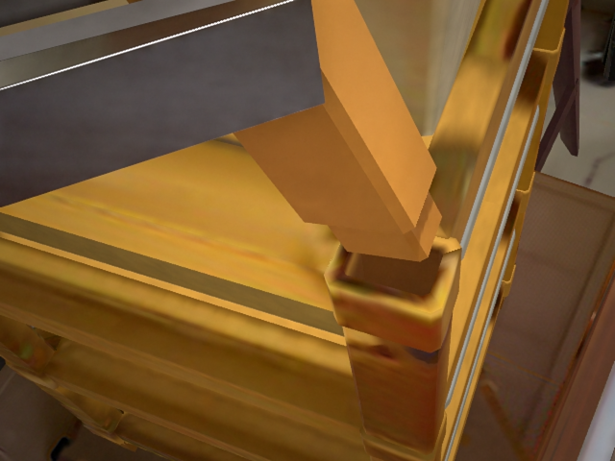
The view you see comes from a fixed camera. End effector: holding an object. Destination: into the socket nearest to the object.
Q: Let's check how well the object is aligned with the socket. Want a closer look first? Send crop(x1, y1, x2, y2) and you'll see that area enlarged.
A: crop(240, 50, 530, 340)
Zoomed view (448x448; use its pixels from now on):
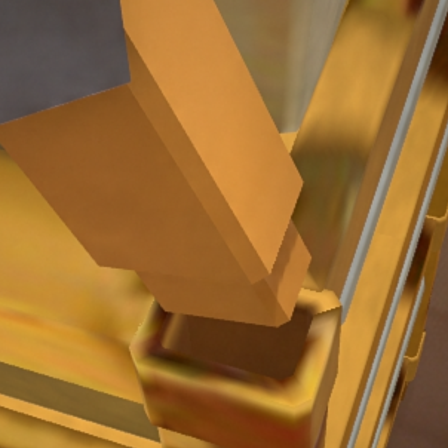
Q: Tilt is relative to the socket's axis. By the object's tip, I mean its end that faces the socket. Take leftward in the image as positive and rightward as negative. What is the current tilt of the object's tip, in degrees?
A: -17°
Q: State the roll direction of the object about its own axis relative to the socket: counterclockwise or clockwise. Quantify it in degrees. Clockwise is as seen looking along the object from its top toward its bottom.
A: 1° clockwise
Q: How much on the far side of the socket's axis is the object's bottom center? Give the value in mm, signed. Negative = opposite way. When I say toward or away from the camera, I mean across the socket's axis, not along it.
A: 0.0
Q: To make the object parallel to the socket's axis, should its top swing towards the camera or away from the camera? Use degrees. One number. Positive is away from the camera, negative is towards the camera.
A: -2
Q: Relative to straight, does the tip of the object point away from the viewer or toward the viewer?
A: toward
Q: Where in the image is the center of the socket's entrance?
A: (235, 326)
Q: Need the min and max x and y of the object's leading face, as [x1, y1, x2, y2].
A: [156, 237, 314, 328]
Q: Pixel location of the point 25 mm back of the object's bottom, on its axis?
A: (182, 200)
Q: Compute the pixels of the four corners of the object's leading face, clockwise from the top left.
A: (185, 237), (314, 250), (286, 328), (156, 310)
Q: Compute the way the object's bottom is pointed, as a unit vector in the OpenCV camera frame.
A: [0.42, 0.52, 0.74]
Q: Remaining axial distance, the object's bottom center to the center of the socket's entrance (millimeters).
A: 16.3 mm
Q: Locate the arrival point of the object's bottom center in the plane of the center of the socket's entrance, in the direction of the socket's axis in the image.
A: (237, 326)
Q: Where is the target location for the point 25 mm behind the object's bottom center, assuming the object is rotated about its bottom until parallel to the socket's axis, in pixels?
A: (227, 197)
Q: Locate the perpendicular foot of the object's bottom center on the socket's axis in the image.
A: (231, 281)
